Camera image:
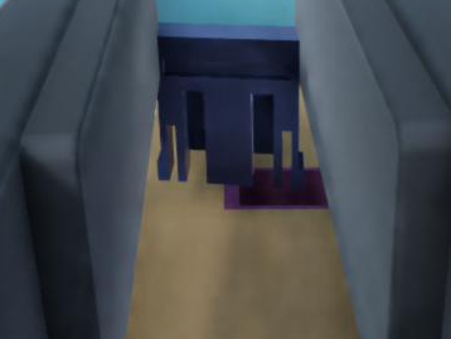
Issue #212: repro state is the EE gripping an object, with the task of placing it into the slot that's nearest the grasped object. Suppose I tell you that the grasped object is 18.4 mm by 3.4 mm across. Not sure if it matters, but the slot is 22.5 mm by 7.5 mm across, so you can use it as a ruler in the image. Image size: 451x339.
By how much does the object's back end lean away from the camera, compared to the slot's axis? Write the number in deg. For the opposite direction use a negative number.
-7

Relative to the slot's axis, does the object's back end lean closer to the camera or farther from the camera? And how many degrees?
7° closer

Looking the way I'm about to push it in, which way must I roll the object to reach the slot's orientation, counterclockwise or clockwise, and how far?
Counterclockwise, 6°.

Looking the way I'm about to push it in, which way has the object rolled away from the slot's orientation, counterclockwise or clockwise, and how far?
Clockwise, 6°.

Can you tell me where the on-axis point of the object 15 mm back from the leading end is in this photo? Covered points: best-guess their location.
(227, 72)

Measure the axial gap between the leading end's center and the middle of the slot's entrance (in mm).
4

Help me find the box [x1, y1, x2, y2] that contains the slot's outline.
[238, 169, 416, 205]

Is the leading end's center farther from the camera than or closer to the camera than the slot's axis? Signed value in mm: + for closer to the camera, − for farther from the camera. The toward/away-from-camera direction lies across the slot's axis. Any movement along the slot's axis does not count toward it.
4

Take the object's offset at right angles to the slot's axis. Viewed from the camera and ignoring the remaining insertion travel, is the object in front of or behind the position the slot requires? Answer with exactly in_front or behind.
in_front

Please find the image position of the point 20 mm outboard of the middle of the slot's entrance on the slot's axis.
(322, 46)

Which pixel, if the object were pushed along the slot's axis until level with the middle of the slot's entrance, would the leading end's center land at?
(231, 204)

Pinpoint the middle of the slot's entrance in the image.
(322, 186)

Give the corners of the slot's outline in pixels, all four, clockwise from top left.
(238, 170), (399, 169), (416, 204), (239, 205)

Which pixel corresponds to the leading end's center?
(230, 175)

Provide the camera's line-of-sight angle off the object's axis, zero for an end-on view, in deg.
49

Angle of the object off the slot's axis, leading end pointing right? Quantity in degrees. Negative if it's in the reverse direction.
0
